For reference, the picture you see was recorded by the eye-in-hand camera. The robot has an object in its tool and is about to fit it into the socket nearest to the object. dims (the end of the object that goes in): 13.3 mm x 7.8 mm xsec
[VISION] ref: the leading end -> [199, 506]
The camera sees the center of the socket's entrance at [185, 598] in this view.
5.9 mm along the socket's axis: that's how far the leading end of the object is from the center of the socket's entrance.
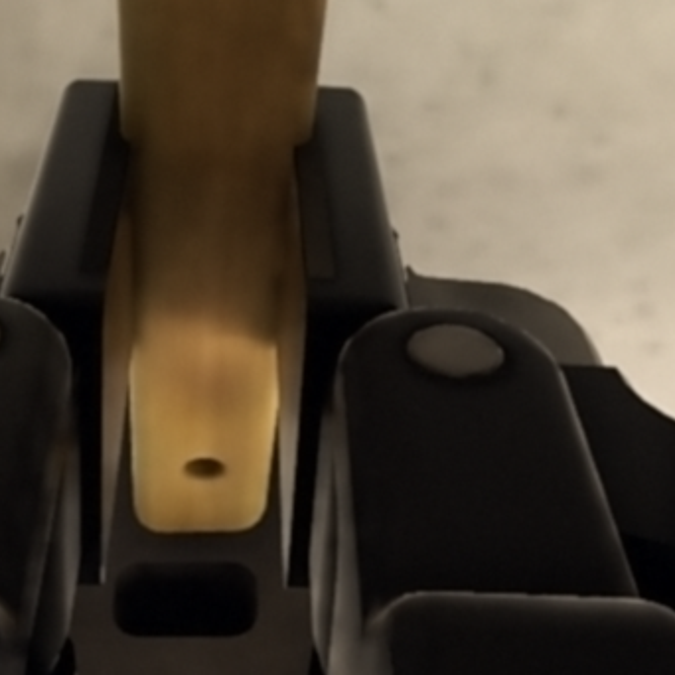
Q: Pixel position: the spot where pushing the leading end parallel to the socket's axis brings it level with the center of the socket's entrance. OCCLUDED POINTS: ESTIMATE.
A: [198, 542]
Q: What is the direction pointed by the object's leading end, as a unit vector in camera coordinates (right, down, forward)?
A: [-0.06, 0.66, 0.75]
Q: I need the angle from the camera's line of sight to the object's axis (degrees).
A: 31 deg
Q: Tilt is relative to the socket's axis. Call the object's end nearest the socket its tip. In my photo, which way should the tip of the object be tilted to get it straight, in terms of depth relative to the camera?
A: Toward the camera
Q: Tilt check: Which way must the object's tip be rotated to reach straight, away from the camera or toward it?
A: The tip must be rotated 7° toward the camera.
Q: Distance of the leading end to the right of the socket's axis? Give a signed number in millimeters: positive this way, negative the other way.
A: 1.3
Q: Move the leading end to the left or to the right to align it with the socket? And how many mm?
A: Left, 1.3 mm
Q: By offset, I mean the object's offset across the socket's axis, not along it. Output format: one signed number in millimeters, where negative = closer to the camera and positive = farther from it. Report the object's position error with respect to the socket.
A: 7.0
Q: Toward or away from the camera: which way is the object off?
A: Away from the camera
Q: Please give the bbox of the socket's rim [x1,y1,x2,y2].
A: [113, 561, 258, 637]
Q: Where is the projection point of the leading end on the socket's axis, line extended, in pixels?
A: [186, 563]
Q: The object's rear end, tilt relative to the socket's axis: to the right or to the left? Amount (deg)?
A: Right, 1 deg
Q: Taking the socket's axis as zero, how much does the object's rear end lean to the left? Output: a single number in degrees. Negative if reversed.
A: -1
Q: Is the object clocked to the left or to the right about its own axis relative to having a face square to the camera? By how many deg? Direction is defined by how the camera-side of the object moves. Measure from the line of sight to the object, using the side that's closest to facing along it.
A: Right, 4 deg
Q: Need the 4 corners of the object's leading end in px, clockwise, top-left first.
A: [139, 477], [256, 474], [260, 536], [139, 539]
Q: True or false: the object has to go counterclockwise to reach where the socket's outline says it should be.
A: False.
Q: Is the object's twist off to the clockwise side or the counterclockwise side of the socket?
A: counterclockwise
